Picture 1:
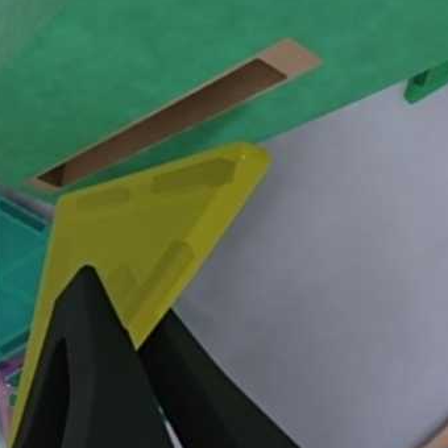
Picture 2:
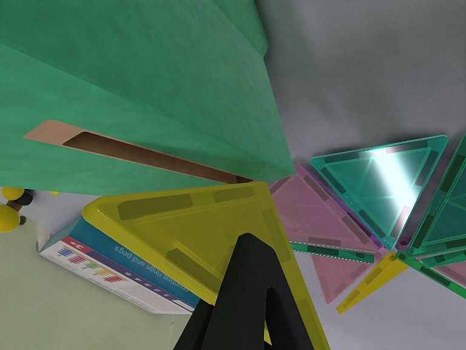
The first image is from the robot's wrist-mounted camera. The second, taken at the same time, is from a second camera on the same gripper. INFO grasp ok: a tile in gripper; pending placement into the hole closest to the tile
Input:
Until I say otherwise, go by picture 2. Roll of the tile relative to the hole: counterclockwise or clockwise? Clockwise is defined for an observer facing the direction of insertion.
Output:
counterclockwise
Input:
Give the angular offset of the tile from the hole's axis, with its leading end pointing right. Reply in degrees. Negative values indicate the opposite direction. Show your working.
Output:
Leading end at (203, 189)
20 mm back along its center line: (226, 257)
If it were straight, that would be at (217, 260)
The difference has a component of 10.2 px right
At about 3.71 px/mm, that's 10.2 / 3.71 = 2.7 mm
Its back end leans asin(2.7 / 20) = 8° that way, so its leading end points left
=> -8
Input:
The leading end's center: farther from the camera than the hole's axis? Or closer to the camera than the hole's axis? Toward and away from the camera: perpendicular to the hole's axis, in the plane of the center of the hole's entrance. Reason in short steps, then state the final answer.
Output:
Picture 2: leading end at (203, 189), hole at (189, 168)
Picture 1: leading end at (139, 178), hole at (135, 138)
Let g be the gap along the axis, d the offset away from picture 2's camera, and s the offset to the right in picture 2
s ≈ 2.8 mm
In picture 2 it looks 6.5 mm out along the axis: 0.95 g + 0.32 d - 0.01 s = 6.5
In picture 1 it looks 1.9 mm across the axis (right is positive): -0.91 d + 0.41 s = 1.9
Solving: g = 7.1 mm, d = -0.8 mm
=> closer
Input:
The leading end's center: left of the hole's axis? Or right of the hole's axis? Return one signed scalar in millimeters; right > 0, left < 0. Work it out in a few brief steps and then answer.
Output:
Leading end at (203, 189), hole at (189, 168)
Gap along the axis ≈ 7.1 mm
Pushed straight in, it lands at (198, 165)
Its miss has a component of 9.6 px right
Scale that way ≈ 3.44 px/mm
Offset = 9.6 / 3.44 = 2.8 mm
=> 2.8
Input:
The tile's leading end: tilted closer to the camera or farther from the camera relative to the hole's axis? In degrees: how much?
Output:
4° closer
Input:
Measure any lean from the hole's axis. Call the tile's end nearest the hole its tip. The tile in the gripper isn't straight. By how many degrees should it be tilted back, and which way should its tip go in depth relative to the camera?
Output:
4°, tip away from the camera
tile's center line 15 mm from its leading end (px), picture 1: (126, 254)
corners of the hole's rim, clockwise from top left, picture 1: (34, 178), (257, 57), (289, 77), (60, 188)
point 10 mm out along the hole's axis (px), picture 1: (128, 185)
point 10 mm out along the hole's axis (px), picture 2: (195, 201)
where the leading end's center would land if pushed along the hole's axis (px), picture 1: (144, 145)
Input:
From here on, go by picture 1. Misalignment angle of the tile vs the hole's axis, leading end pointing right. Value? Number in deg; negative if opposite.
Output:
1
